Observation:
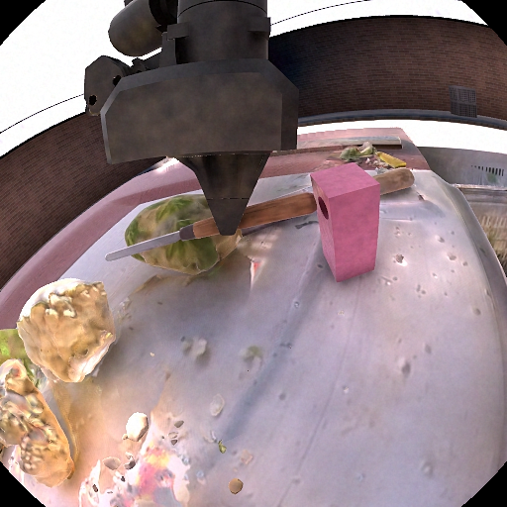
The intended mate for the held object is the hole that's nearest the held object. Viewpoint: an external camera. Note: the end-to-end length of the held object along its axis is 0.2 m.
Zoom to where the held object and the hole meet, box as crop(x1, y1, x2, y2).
crop(210, 160, 350, 300)
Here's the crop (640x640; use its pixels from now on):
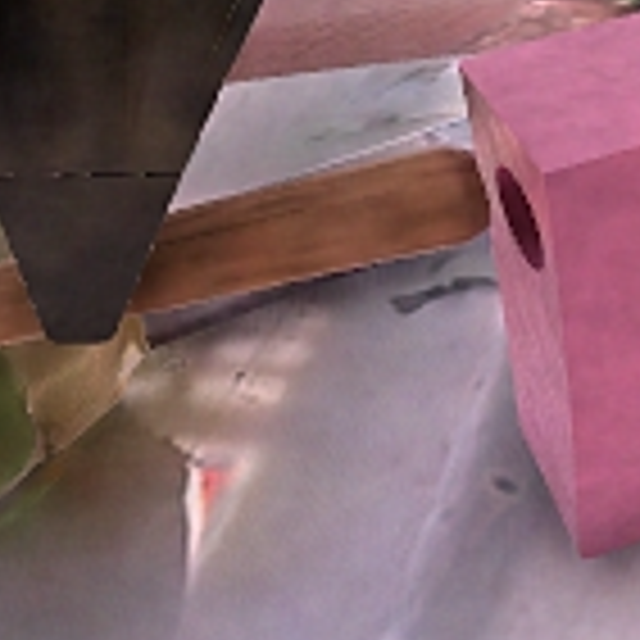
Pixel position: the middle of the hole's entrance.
[519, 217]
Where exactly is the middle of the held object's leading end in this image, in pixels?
[481, 187]
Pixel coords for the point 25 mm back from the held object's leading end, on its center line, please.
[338, 219]
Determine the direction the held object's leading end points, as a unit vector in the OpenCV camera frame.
[0.97, -0.23, -0.11]
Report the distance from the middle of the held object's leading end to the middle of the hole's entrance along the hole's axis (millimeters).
2.5
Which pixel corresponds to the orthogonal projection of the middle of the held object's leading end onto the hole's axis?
[504, 221]
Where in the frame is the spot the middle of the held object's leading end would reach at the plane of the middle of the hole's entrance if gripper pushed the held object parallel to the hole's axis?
[495, 183]
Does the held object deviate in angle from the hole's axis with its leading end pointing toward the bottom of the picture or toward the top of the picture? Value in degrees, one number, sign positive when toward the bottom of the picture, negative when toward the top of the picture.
4
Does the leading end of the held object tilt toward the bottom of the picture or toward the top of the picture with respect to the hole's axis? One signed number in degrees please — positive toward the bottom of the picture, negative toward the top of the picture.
4
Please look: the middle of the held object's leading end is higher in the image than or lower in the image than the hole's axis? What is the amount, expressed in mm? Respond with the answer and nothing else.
6.4 mm higher
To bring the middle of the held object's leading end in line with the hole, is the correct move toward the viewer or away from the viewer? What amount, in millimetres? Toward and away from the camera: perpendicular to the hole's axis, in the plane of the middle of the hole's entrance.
Hard to tell from this view: somewhere between 13.0 mm toward and 2.0 mm away. I'd look again from closer, or from another side.
